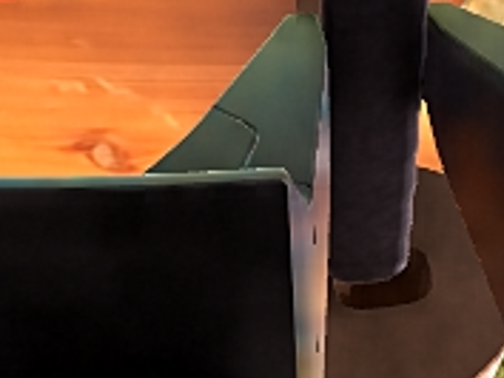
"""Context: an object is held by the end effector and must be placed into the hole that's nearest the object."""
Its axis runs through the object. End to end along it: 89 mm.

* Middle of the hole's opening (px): [382, 277]
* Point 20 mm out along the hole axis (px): [387, 222]
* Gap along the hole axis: 2.5 mm
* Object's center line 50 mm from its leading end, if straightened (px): [370, 96]
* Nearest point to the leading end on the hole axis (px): [383, 271]
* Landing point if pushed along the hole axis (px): [363, 279]

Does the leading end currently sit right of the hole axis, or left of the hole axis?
Left

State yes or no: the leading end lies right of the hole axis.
No

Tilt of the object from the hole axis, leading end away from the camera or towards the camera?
Towards

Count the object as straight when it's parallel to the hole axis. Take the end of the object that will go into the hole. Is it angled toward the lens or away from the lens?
Toward the lens
